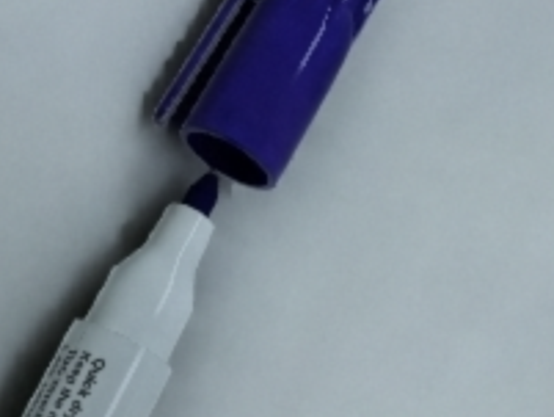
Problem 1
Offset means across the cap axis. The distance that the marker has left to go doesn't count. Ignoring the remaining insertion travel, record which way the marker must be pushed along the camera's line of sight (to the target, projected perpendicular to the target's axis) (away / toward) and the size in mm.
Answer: Toward, 2.2 mm
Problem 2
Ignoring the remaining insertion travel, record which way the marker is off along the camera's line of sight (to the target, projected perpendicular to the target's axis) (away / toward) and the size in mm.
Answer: Away, 2.2 mm
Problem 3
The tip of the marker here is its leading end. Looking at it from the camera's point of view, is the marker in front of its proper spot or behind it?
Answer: behind
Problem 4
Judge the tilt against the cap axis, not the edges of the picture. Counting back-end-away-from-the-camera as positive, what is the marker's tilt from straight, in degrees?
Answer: -5 degrees
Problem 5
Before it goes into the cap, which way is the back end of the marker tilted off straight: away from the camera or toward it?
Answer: The back end is tilted 5° toward the camera.
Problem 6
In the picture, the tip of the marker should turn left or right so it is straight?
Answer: right
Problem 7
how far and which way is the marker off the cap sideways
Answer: 0.6 mm left
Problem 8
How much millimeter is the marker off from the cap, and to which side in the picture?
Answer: 0.6 mm to the left
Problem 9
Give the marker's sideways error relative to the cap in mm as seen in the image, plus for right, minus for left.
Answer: -0.6 mm
